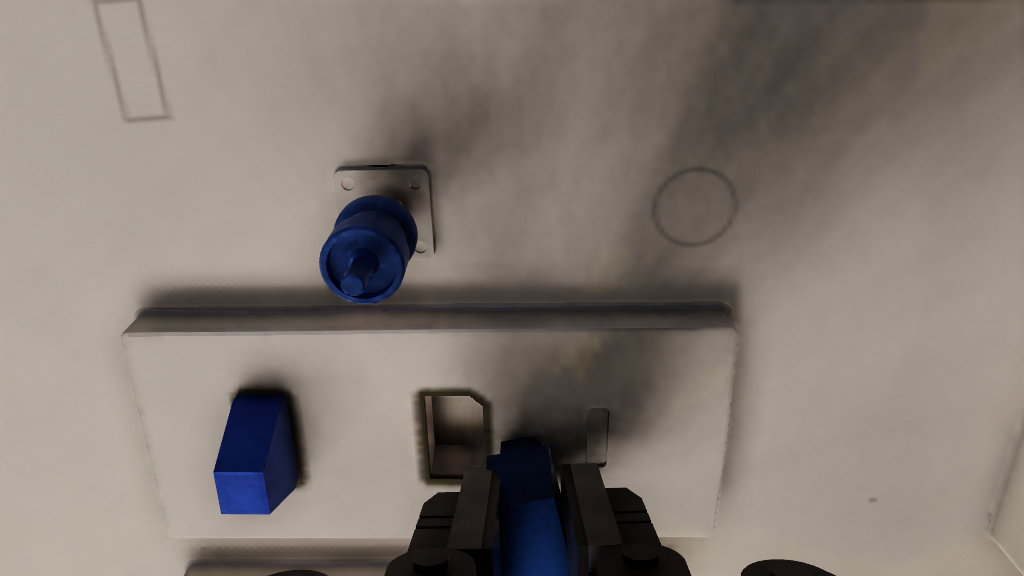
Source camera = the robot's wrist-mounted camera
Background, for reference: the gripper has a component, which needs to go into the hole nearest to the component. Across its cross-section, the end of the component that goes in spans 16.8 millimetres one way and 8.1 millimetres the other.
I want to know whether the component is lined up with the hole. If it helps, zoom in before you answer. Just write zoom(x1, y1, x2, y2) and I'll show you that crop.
zoom(340, 246, 670, 576)
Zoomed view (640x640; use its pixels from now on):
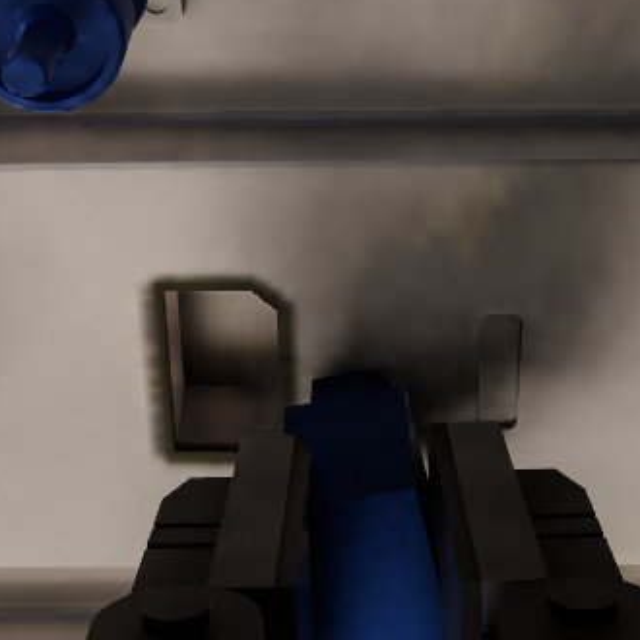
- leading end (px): x=365, y=440
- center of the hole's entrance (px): x=223, y=373
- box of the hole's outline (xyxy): [165, 292, 279, 450]
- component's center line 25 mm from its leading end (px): x=372, y=594
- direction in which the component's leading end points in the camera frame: [0.00, -0.33, 0.94]
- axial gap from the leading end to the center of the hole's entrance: 1.5 mm
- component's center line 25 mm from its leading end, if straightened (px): x=369, y=615
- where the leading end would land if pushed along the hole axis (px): x=365, y=431

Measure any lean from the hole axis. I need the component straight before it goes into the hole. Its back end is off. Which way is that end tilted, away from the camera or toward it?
Toward the camera.

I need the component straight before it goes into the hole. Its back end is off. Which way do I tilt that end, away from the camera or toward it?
Away from the camera.

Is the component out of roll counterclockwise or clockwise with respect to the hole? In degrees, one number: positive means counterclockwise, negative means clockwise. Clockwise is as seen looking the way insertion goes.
+12.3

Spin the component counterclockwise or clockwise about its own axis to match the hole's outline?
clockwise

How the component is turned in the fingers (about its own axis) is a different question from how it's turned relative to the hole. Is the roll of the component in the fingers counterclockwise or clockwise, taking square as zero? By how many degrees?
counterclockwise, 10.9°

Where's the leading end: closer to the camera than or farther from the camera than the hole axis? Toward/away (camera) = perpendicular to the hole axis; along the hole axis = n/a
farther

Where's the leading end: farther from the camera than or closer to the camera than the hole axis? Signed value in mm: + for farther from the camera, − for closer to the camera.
+6.6

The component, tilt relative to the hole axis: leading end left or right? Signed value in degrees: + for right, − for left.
-0.2

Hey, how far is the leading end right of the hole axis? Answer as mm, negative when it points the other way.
+15.0

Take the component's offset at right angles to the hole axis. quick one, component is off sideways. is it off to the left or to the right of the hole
to the right
